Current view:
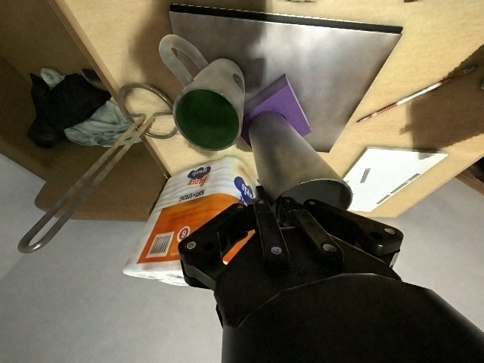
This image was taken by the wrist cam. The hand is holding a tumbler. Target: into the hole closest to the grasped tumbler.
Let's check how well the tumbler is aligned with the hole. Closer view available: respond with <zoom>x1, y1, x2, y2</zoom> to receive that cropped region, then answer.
<zoom>200, 70, 370, 240</zoom>
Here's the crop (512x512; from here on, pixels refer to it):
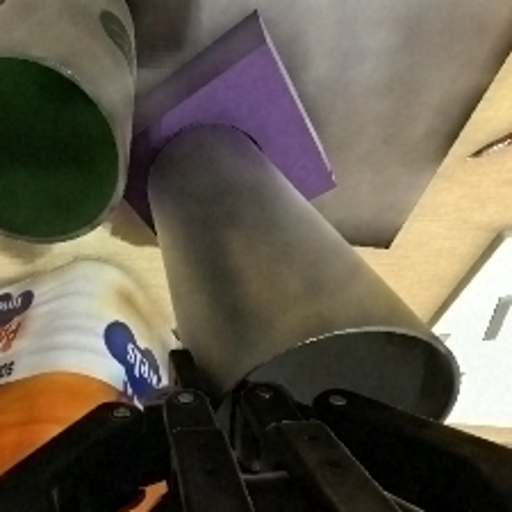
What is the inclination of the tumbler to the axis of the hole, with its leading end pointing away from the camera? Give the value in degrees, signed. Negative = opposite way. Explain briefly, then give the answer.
Leading end at (204, 183)
50 mm back along its center line: (222, 219)
If it were straight, that would be at (207, 233)
The difference has a component of 10.7 px toward the camera
At about 1.48 px/mm, that's 10.7 / 1.48 = 7.2 mm
Its back end leans asin(7.2 / 50) = 8° that way, so its leading end points away from the camera
Answer: 8
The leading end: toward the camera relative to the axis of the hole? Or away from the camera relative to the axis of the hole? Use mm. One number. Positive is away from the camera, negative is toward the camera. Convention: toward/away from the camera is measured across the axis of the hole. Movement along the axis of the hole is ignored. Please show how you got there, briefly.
Leading end at (204, 183), hole at (207, 180)
Gap along the axis ≈ 10.5 mm
Pushed straight in, it lands at (203, 174)
Its miss has a component of 7.2 px toward the camera
Scale that way ≈ 1.39 px/mm
Offset = 7.2 / 1.39 = 5.2 mm
Answer: -5.2
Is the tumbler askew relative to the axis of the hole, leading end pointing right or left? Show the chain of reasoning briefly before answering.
Leading end at (204, 183)
50 mm back along its center line: (222, 219)
If it were straight, that would be at (207, 233)
The difference has a component of 16.4 px right
At about 1.85 px/mm, that's 16.4 / 1.85 = 8.9 mm
Its back end leans asin(8.9 / 50) = 10° that way, so its leading end points left
Answer: Left
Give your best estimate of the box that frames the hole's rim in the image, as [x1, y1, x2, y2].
[149, 123, 266, 228]
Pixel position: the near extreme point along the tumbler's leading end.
(198, 124)
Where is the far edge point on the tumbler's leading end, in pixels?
(208, 233)
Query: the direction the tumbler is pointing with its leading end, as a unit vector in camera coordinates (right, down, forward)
[-0.08, -0.64, 0.76]
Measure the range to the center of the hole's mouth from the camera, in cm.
32.3 cm
